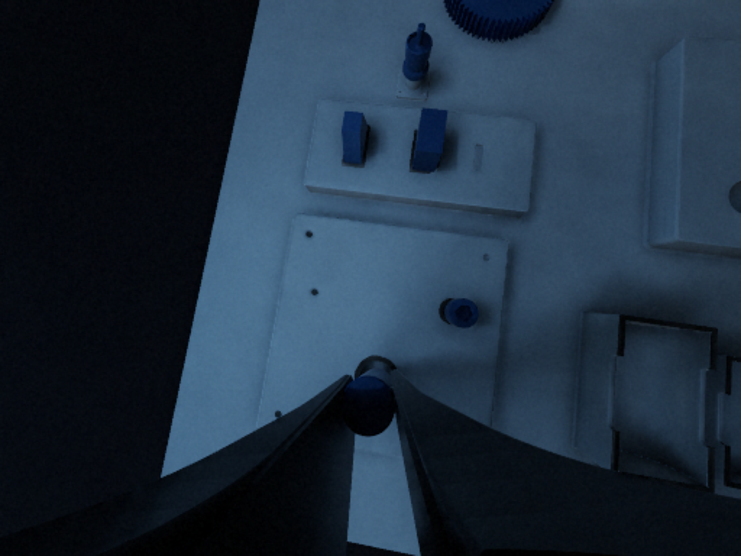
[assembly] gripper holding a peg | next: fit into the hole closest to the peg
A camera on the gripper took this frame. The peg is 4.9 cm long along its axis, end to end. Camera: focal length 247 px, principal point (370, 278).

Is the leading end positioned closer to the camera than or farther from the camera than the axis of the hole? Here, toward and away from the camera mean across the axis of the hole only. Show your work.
Leading end at (376, 385), hole at (376, 379)
Gap along the axis ≈ 2.2 mm
Pushed straight in, it lands at (377, 384)
Its miss has a component of 5.0 px farther from the camera
Scale that way ≈ 2.15 px/mm
Offset = 5.0 / 2.15 = 2.3 mm
Final answer: Farther
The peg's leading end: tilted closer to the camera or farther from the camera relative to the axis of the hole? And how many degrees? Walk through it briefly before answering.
Leading end at (376, 385)
30 mm back along its center line: (372, 395)
If it were straight, that would be at (375, 414)
The difference has a component of 18.2 px closer to the camera
At about 2.94 px/mm, that's 18.2 / 2.94 = 6.2 mm
Its back end leans asin(6.2 / 30) = 12° that way, so its leading end points farther from the camera
Final answer: 12 degrees farther
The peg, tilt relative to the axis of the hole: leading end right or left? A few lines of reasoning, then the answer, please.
Leading end at (376, 385)
30 mm back along its center line: (372, 395)
If it were straight, that would be at (375, 414)
The difference has a component of 4.1 px left
At about 2.82 px/mm, that's 4.1 / 2.82 = 1.5 mm
Its back end leans asin(1.5 / 30) = 3° that way, so its leading end points right
Final answer: Right
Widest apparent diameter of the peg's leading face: 36 px
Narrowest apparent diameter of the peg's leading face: 33 px
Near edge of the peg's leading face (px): (378, 368)
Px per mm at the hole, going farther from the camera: 2.1
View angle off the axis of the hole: 17 degrees
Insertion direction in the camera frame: [0.05, 0.10, 0.99]
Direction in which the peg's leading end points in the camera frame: [0.08, 0.30, 0.95]
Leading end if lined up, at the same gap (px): (376, 380)
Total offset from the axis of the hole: 2.4 mm
